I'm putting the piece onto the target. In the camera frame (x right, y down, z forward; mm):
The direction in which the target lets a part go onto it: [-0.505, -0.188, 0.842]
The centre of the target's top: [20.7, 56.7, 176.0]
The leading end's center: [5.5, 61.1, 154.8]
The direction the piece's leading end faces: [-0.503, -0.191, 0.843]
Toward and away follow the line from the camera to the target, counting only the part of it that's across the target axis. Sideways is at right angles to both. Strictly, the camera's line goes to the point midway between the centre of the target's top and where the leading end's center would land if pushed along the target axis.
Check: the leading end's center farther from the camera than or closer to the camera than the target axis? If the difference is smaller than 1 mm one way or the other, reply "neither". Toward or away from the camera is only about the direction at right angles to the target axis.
Closer
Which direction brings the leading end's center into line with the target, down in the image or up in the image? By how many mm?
Up, 17 mm
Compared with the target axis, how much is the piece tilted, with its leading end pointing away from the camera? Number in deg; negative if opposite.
0.0
